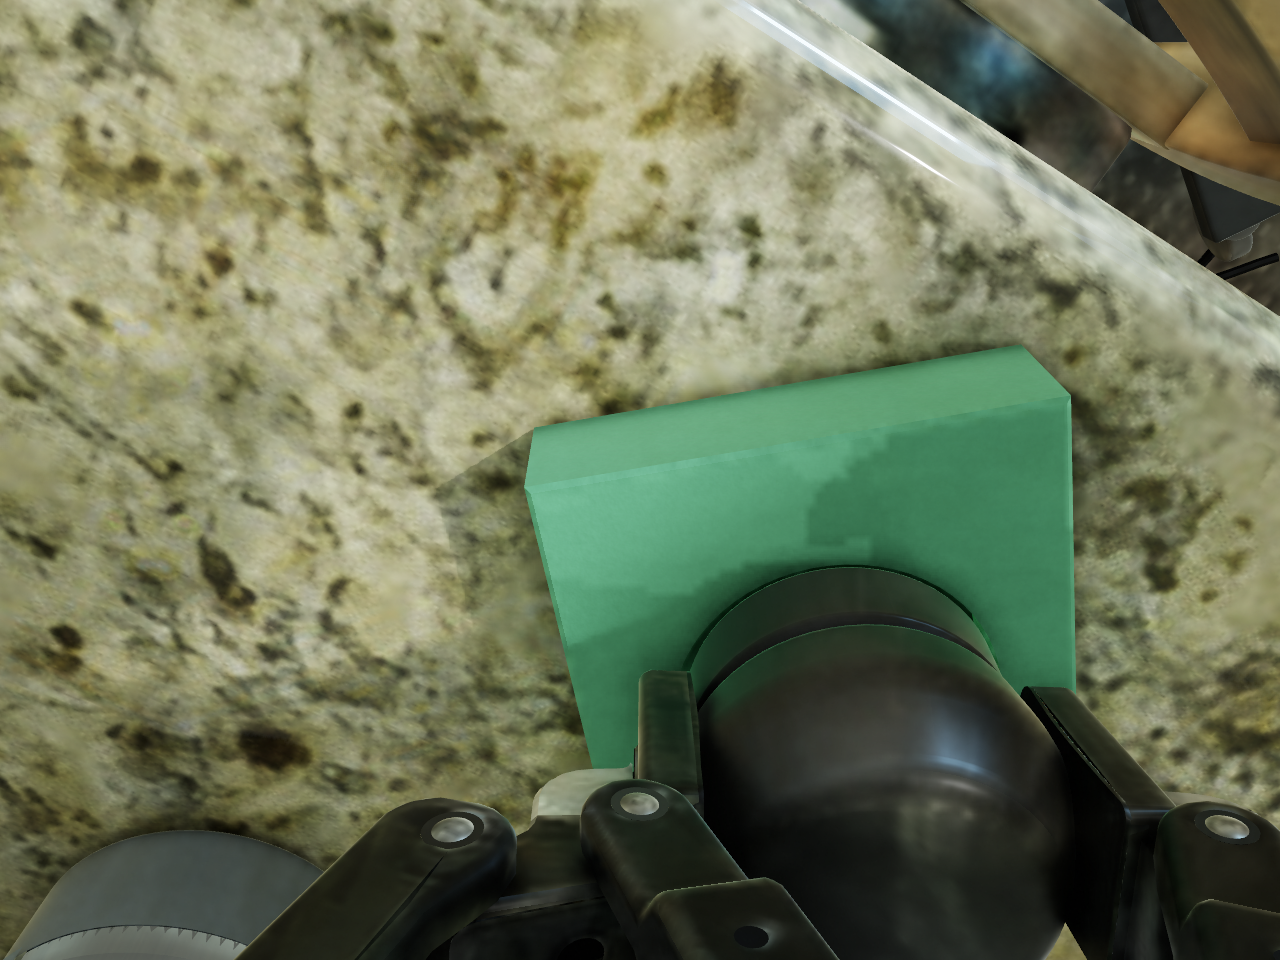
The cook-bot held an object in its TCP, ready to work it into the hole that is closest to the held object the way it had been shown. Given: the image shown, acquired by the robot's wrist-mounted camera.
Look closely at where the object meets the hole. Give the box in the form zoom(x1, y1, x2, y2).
zoom(440, 240, 1160, 960)
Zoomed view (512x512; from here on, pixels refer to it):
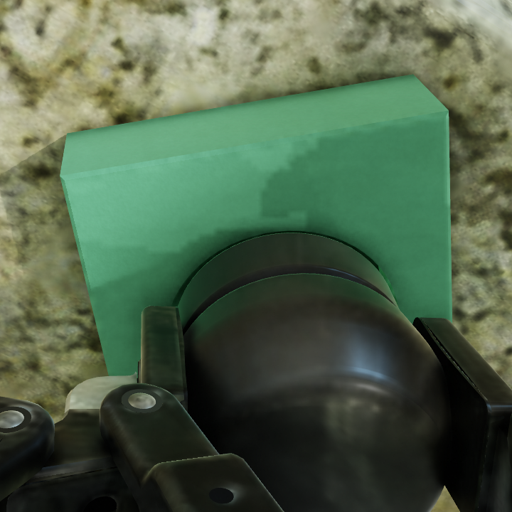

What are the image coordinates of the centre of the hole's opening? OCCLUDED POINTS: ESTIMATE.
[282, 333]

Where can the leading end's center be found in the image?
[283, 327]

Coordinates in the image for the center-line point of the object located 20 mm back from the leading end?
[298, 390]

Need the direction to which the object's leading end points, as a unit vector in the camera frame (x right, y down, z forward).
[0.01, -0.43, 0.90]

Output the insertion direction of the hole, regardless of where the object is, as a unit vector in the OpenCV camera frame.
[-0.02, -0.43, 0.90]

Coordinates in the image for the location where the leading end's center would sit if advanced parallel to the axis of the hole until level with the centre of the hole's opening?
[276, 303]

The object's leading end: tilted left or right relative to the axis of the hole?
Right

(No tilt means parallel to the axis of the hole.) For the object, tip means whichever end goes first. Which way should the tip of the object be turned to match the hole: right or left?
Left

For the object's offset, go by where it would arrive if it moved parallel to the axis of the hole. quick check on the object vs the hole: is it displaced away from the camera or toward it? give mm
toward the camera, 8.5 mm

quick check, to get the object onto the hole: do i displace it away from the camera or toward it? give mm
away from the camera, 8.5 mm
